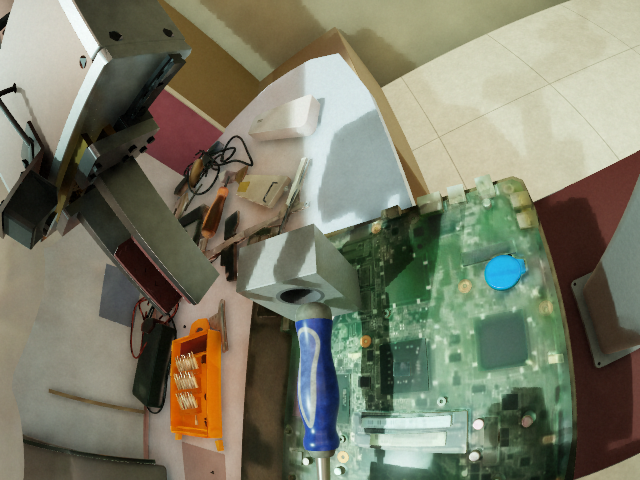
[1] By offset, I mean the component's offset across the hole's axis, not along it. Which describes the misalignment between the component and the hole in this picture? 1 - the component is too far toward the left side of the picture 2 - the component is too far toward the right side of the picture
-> 2
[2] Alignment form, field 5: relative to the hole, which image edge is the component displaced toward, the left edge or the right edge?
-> Right edge
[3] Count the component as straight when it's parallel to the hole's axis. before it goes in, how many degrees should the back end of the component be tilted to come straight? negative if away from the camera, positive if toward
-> +4°
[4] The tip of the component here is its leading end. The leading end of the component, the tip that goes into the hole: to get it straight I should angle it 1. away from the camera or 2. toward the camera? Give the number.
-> 1
